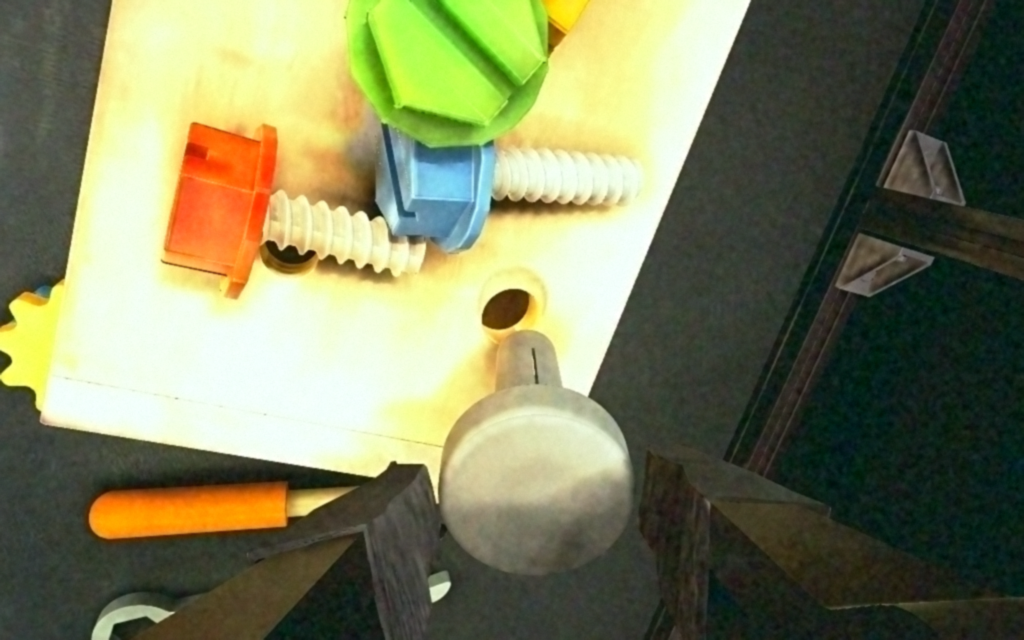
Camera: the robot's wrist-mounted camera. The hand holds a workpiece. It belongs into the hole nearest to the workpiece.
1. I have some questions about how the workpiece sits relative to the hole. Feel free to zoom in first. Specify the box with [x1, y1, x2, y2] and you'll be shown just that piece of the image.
[410, 210, 700, 500]
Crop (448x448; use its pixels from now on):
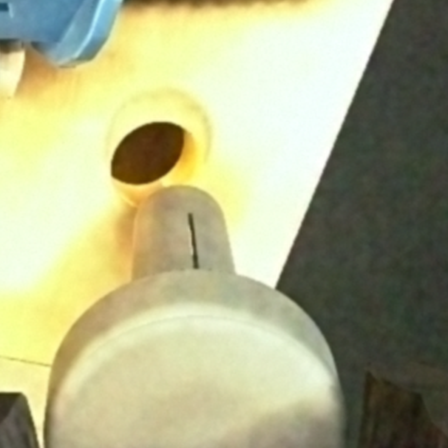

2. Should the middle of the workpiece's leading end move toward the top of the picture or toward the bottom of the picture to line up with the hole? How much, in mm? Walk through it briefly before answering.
Leading end at (179,225), hole at (157,166)
Gap along the axis ≈ 12.5 mm
Pushed straight in, it lands at (159,195)
Its miss has a component of 28.7 px toward the bottom of the picture
Scale that way ≈ 5.69 px/mm
Offset = 28.7 / 5.69 = 5.0 mm
So: Up, 5.0 mm

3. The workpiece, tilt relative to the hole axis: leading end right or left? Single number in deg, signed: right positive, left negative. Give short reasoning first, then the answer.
Leading end at (179,225)
50 mm back along its center line: (194,421)
If it were straight, that would be at (298,407)
The difference has a component of 100.6 px left
At about 8.79 px/mm, that's 100.6 / 8.79 = 11.4 mm
Its rear end leans asin(11.4 / 50) = 13° that way, so its leading end points right
So: 13
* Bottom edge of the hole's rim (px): (157,210)
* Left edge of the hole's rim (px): (110,171)
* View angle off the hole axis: 25°
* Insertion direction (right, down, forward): [-0.24, -0.35, 0.90]
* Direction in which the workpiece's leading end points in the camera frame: [-0.01, -0.38, 0.93]
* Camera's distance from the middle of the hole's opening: 16.9 cm
